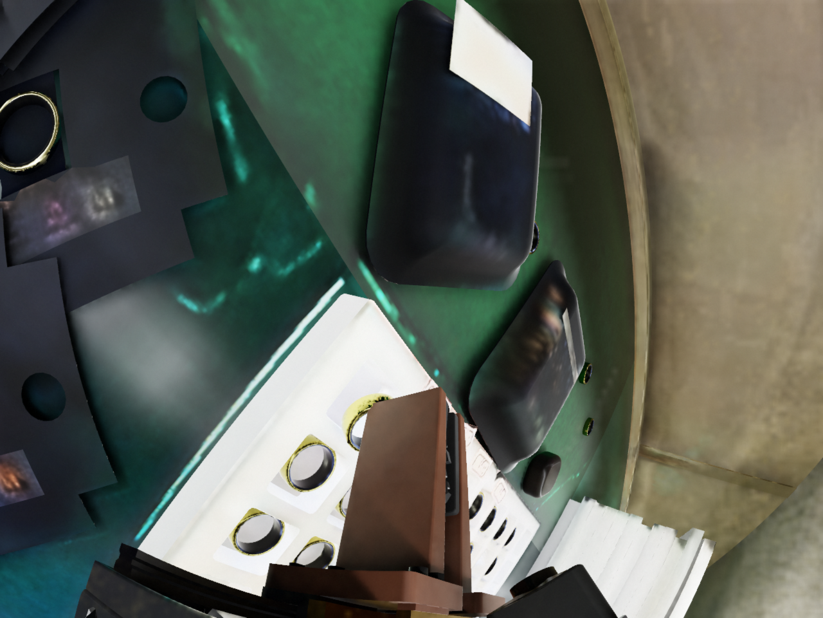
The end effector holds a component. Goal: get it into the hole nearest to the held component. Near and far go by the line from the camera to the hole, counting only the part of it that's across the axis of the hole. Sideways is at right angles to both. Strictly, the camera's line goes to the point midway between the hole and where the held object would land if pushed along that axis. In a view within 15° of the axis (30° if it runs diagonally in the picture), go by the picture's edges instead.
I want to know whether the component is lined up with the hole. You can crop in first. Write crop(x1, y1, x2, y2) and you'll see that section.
crop(290, 330, 440, 480)
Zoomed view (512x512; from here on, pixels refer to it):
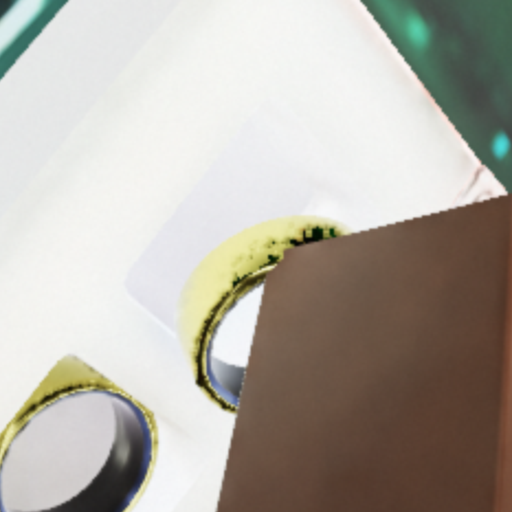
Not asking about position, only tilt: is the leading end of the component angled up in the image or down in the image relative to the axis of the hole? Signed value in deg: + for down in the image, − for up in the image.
-21
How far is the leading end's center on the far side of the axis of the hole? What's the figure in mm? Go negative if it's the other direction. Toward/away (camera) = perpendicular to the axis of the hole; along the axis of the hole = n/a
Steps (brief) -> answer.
Leading end at [276, 299], hole at [261, 252]
Gap along the axis ≈ 8.2 mm
Pushed straight in, it lands at [230, 272]
Its miss has a component of 17.0 px towards the camera
Scale that way ≈ 6.38 px/mm
Offset = 17.0 / 6.38 = 2.7 mm
So: -2.7
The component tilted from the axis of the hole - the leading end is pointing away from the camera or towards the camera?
away
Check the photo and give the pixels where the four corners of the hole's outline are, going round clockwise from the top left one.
[271, 91], [385, 221], [254, 399], [118, 286]
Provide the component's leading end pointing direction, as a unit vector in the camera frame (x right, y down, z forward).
[-0.43, -0.40, 0.81]
